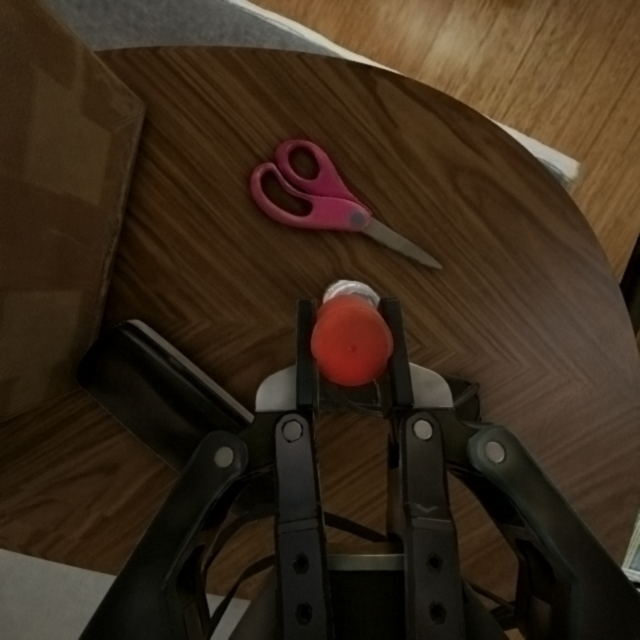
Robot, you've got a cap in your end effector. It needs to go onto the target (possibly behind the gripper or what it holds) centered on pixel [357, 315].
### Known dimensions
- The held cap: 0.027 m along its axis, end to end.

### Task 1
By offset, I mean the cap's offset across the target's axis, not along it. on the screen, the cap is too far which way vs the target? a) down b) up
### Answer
a
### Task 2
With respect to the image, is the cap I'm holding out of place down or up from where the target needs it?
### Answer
down
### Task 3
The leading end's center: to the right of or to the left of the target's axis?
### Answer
left
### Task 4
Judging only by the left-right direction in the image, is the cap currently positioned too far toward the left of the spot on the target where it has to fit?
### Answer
Yes
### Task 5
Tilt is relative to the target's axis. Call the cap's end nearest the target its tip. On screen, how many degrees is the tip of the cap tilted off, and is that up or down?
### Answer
6°, up
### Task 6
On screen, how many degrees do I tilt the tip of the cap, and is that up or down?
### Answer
6°, down
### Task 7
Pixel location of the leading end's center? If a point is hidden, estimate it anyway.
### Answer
(346, 327)
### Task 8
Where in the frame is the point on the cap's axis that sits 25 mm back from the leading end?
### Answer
(352, 347)
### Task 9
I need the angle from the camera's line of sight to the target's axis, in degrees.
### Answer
9 degrees
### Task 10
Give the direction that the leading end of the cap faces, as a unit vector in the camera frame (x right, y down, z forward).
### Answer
[0.01, -0.22, 0.97]
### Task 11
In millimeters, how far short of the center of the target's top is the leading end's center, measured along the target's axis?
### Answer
Hard to tell from nearly end-on: roughly 0 to 6 mm. A look from the side would settle it.
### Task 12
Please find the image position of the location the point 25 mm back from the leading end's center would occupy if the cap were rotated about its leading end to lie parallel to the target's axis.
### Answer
(352, 339)
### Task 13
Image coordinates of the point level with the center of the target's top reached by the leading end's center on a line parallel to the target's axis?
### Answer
(346, 326)
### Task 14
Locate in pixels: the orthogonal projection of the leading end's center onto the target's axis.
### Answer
(357, 316)
